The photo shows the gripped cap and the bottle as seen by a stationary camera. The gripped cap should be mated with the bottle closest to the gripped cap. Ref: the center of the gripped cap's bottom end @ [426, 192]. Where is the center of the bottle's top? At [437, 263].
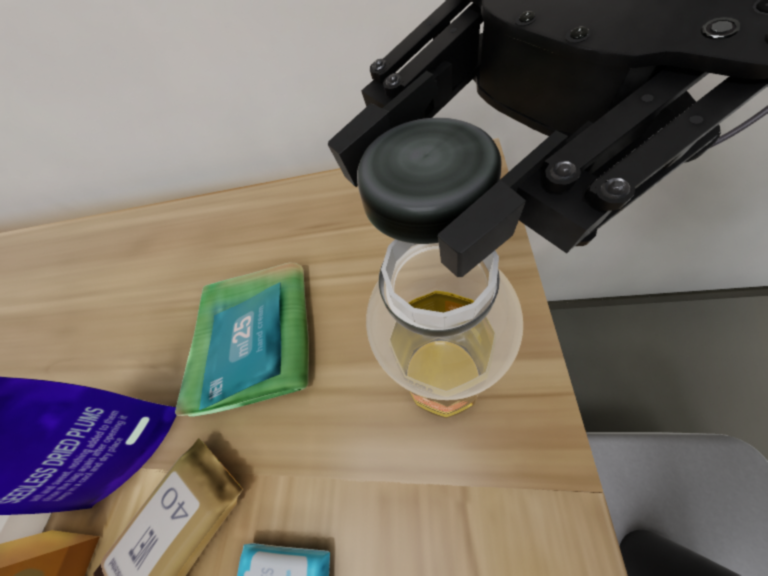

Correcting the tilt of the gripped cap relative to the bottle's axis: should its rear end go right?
No
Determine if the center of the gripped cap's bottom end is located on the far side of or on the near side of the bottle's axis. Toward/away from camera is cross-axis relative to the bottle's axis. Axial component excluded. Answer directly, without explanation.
Far side
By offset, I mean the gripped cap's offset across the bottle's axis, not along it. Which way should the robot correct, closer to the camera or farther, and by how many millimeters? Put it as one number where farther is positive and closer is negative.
-21.5 mm
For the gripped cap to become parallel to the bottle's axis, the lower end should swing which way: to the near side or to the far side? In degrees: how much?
0 degrees
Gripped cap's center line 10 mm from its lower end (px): [425, 165]
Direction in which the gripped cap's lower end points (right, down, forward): [0.16, 0.46, 0.87]
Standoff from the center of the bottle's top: 8.7 mm
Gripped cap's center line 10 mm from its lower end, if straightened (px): [424, 165]
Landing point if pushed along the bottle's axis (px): [428, 211]
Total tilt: 2 degrees
